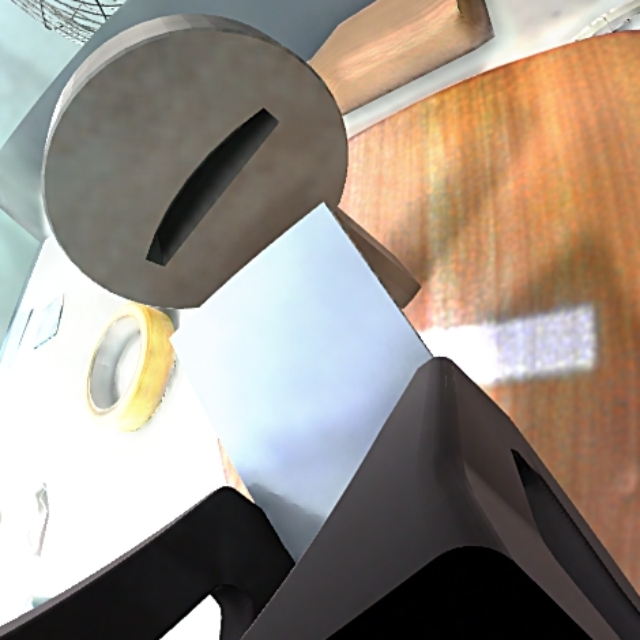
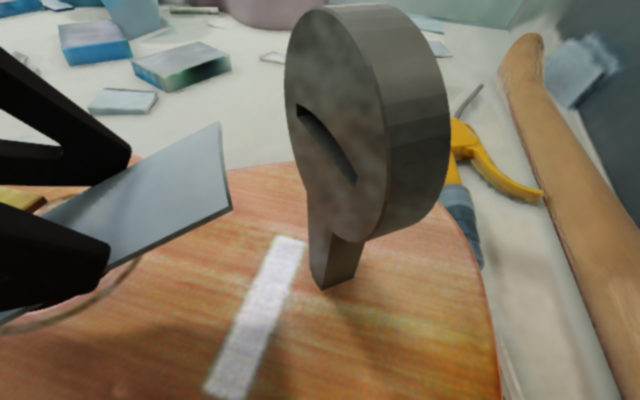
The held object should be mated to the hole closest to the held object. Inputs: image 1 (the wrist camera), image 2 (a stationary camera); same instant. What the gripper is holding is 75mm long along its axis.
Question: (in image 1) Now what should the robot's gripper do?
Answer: Swing the held object's rear end 6° to the left and 26° nearer to the camera, pivoting on its leading end. Then slide it straight in.
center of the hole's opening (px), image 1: (203, 188)
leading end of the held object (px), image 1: (239, 277)
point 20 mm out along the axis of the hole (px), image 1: (228, 248)
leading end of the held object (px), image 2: (223, 157)
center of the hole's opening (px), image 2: (322, 136)
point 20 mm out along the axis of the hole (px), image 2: (251, 151)
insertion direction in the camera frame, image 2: [0.91, -0.26, 0.34]
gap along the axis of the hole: 26.9 mm
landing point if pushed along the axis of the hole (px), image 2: (321, 136)
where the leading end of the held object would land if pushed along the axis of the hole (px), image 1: (203, 191)
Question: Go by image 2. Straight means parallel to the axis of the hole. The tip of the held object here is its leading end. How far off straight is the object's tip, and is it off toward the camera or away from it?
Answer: 23°, toward the camera
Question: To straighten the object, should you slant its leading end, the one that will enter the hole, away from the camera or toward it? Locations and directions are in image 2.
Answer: away
